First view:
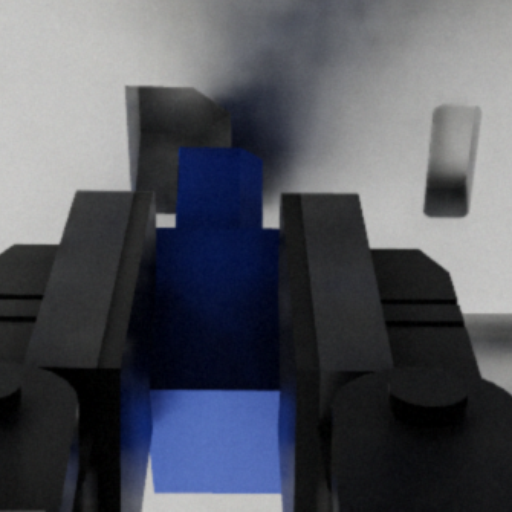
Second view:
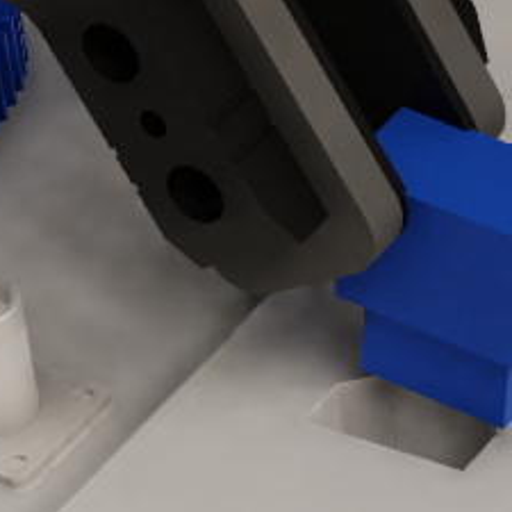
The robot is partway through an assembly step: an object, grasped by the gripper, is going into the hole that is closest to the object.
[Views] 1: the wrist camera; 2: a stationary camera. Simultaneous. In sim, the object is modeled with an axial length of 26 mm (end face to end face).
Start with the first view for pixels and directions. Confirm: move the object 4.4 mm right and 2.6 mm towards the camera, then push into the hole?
No. That move goes the wrong way. Swing the object's tail end 8° towards the camera, pivoting on its leading end. Move the object 4.4 mm left and 2.6 mm towards the camera. Then guide it straight in.
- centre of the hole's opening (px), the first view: (180, 153)
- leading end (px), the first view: (222, 194)
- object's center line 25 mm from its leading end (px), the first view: (216, 431)
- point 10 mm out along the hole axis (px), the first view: (174, 232)
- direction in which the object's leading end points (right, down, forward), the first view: [0.01, -0.75, 0.66]
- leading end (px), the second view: (451, 376)
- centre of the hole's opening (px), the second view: (408, 415)
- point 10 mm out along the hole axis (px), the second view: (400, 337)
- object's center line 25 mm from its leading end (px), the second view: (465, 182)
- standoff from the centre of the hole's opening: 2.9 mm
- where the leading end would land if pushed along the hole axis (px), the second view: (453, 399)
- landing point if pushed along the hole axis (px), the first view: (223, 172)
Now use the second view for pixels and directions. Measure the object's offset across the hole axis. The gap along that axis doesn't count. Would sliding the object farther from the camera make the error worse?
Yes
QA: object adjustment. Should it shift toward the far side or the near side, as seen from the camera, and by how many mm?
Near side, 2.0 mm
